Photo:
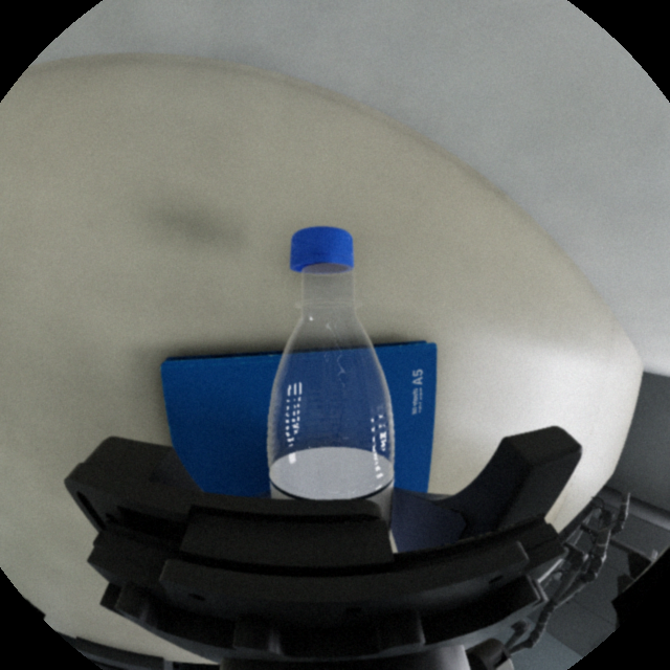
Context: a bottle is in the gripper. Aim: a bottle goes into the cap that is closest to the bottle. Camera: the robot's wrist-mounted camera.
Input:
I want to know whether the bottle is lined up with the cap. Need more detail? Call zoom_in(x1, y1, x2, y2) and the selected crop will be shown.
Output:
zoom_in(180, 190, 460, 470)
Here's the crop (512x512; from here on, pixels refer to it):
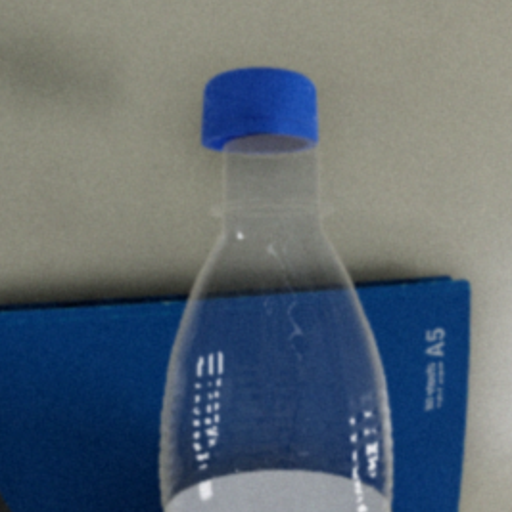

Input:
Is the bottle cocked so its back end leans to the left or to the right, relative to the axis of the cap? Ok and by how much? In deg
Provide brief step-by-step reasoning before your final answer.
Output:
Leading end at [271, 147]
50 mm back along its center line: [274, 338]
If it were straight, that would be at [271, 336]
The difference has a component of 2.4 px to the right
At about 3.84 px/mm, that's 2.4 / 3.84 = 0.6 mm
Its back end leans asin(0.6 / 50) = 1° that way, so its leading end points to the left
So: Right, 1 degree

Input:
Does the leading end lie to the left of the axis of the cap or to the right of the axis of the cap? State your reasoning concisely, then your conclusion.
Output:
Leading end at [271, 147], cap at [259, 144]
Gap along the axis ≈ 1.5 mm
Pushed straight in, it lands at [271, 142]
Its miss has a component of 11.4 px to the right
Scale that way ≈ 3.76 px/mm
Offset = 11.4 / 3.76 = 3.0 mm
So: Right

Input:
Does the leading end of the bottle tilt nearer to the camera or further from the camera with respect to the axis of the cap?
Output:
Further

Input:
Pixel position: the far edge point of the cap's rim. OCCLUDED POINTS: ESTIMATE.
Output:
[260, 152]

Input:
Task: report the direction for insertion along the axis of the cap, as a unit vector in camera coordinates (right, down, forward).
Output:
[0.00, -1.00, -0.05]
